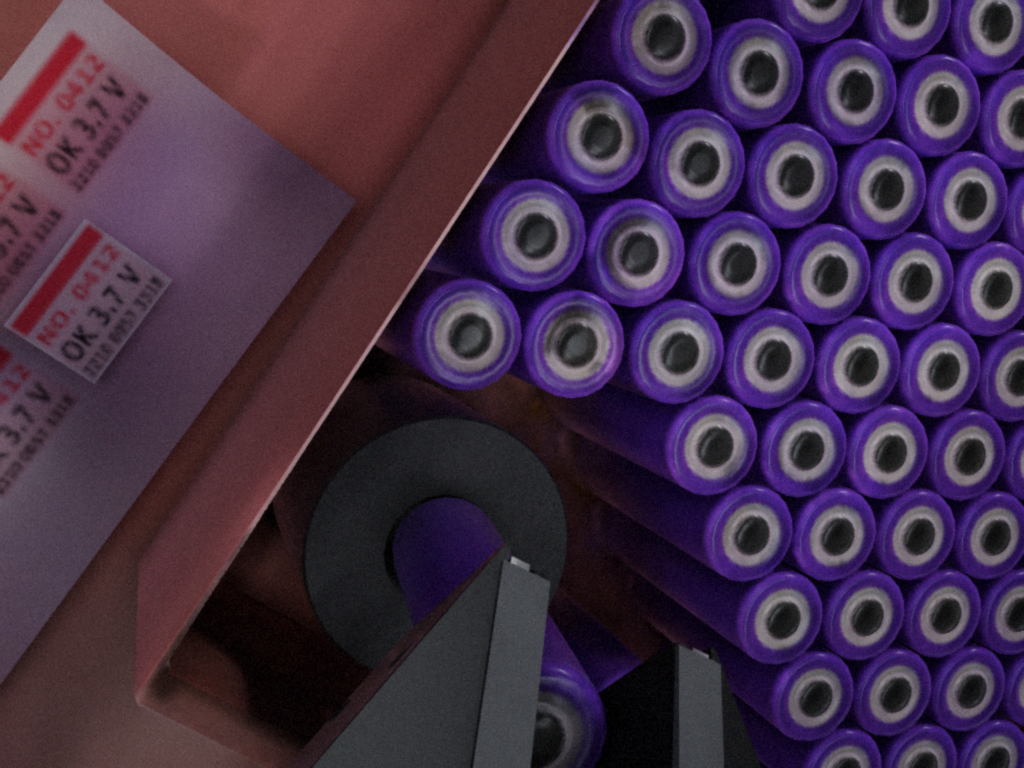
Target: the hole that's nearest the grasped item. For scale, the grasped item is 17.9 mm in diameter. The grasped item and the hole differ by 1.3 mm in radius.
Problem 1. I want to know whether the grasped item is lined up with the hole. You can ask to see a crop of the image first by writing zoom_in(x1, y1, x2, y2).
zoom_in(290, 420, 540, 670)
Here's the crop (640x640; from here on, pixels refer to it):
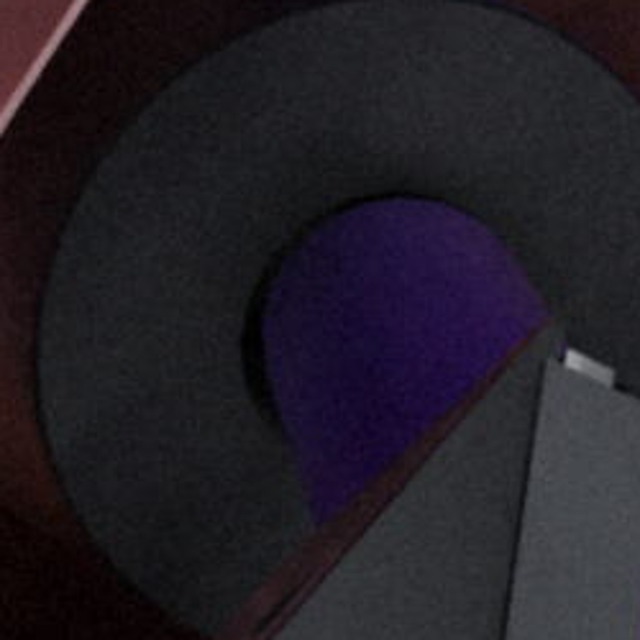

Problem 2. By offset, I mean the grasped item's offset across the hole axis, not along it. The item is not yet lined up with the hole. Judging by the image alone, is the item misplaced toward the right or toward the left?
Toward the left

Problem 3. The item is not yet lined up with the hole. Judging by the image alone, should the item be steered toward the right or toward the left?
Toward the right

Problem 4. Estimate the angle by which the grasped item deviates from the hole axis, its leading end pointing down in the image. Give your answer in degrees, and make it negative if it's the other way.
-2.5

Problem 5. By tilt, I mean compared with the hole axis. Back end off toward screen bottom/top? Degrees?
Toward screen bottom, 2.5°

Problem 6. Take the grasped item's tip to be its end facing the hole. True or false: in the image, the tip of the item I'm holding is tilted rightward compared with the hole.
True

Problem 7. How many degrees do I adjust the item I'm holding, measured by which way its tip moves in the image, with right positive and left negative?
-5.7°

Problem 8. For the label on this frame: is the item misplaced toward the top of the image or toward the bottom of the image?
Top

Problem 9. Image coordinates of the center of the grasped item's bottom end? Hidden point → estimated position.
(394,322)

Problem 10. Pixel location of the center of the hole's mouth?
(387,336)

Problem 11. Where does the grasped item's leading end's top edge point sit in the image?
(393,192)

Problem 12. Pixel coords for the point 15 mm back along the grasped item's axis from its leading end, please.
(432,405)

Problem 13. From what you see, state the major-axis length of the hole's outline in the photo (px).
299 px

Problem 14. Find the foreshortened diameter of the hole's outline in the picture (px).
271 px

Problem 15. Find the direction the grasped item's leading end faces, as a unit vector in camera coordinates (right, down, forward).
[-0.22, -0.20, 0.96]

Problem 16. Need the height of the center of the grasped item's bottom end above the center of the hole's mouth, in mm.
6.3 mm

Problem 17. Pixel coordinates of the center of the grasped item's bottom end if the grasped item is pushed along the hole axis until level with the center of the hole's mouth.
(371,295)

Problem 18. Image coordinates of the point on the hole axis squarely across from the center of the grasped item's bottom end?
(411,364)

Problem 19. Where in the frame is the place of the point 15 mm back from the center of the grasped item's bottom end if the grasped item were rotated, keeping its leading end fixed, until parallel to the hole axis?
(456,393)
